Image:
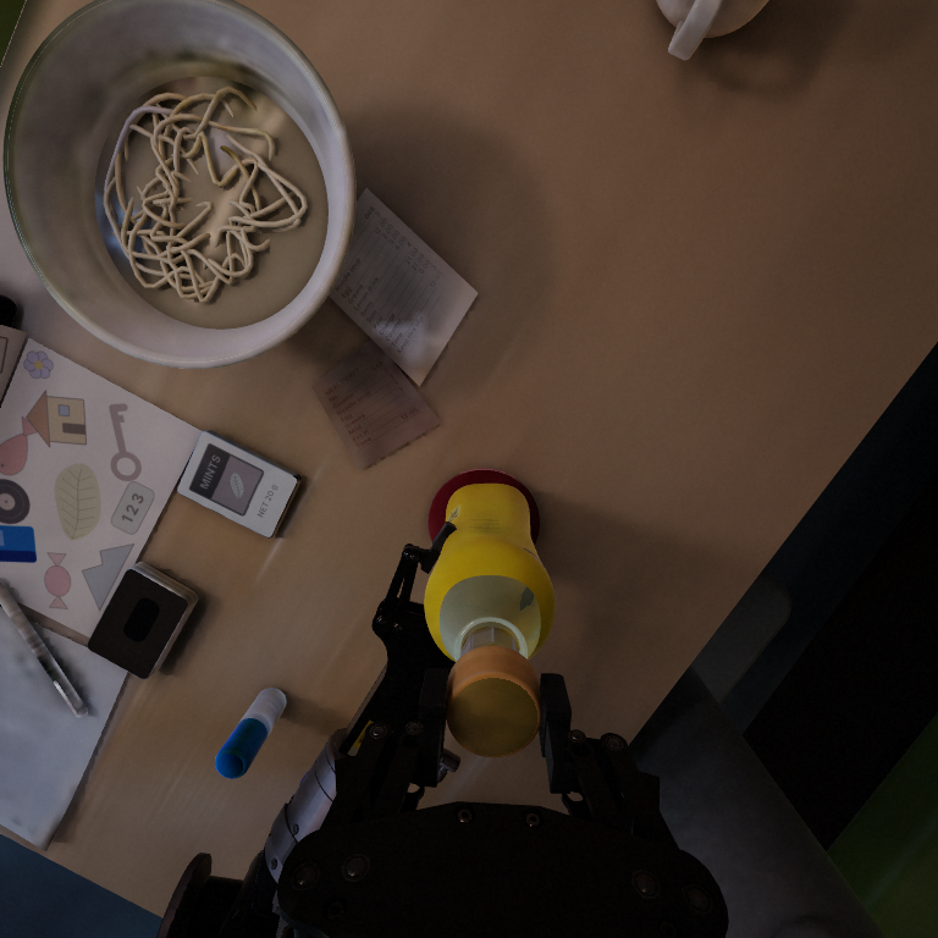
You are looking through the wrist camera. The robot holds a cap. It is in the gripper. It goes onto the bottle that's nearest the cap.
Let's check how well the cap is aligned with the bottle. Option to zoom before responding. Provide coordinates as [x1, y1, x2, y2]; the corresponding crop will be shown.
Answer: [390, 530, 610, 750]
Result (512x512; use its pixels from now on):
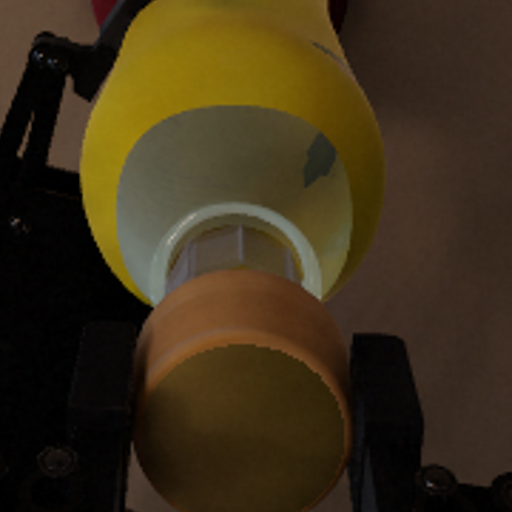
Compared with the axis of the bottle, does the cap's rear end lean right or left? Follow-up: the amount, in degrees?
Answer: 0 degrees
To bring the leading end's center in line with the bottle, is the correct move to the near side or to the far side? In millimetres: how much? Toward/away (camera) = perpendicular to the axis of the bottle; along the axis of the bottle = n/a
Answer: far side, 12.7 mm
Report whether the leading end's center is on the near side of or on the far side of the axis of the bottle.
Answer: near side
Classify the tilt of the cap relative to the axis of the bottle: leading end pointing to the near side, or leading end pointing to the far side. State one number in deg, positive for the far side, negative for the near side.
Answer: -1
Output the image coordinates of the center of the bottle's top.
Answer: (236, 325)
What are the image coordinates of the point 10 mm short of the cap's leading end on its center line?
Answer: (241, 407)
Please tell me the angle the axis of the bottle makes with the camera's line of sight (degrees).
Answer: 31 degrees
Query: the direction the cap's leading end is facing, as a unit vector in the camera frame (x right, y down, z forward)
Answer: [0.03, -0.19, 0.98]
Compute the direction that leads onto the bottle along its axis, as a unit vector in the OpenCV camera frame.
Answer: [0.03, -0.18, 0.98]
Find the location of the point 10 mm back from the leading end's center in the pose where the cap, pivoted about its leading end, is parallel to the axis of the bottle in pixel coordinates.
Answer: (242, 406)
